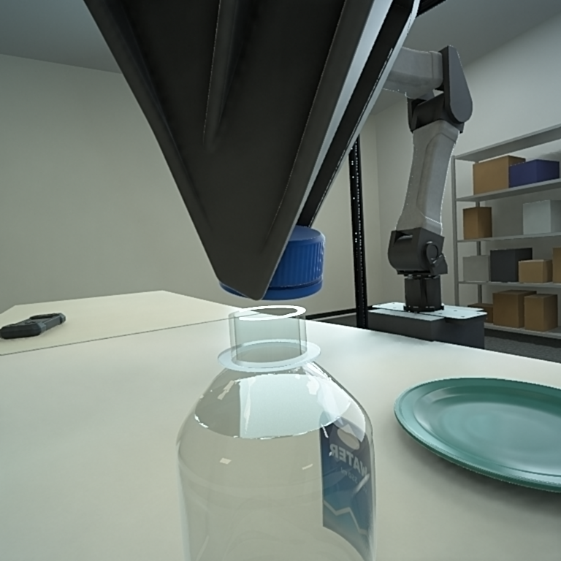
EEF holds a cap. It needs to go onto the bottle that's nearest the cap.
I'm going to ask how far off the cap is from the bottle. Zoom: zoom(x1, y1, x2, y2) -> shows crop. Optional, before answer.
zoom(160, 230, 350, 420)
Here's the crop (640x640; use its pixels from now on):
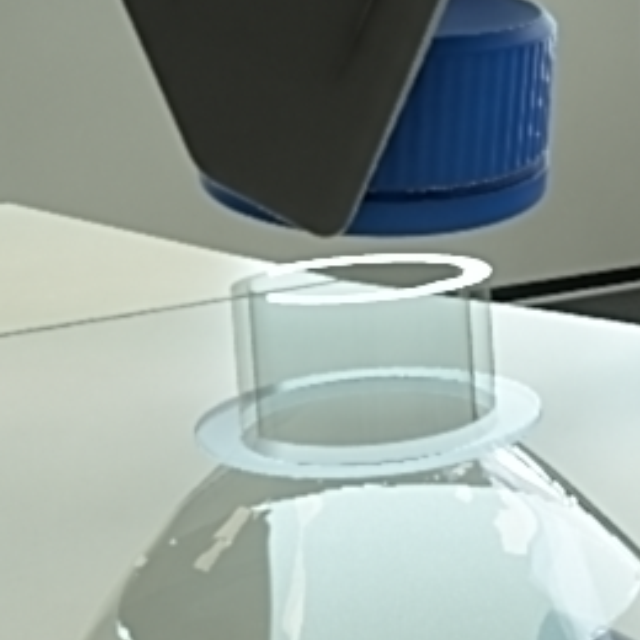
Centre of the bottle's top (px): x=360, y=276
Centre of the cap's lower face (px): x=373, y=175
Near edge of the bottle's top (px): x=360, y=298
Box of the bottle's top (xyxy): [230, 256, 489, 300]
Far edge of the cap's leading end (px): x=372, y=127
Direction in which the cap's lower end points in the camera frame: [-0.04, 0.95, 0.31]
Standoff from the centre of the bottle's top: 9.6 mm
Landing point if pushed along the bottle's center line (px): x=380, y=284

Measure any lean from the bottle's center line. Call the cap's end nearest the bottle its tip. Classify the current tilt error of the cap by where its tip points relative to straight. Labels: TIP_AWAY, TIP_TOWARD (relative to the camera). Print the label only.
TIP_AWAY

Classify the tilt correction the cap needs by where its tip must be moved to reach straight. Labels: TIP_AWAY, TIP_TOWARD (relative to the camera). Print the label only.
TIP_TOWARD

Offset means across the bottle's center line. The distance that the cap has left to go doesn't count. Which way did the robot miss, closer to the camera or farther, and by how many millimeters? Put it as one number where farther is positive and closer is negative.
-5.4 mm

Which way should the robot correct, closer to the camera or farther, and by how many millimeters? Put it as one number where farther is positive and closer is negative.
+5.4 mm

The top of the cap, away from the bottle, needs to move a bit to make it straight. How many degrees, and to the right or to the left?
5° to the left

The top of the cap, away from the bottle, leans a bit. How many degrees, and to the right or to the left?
5° to the right
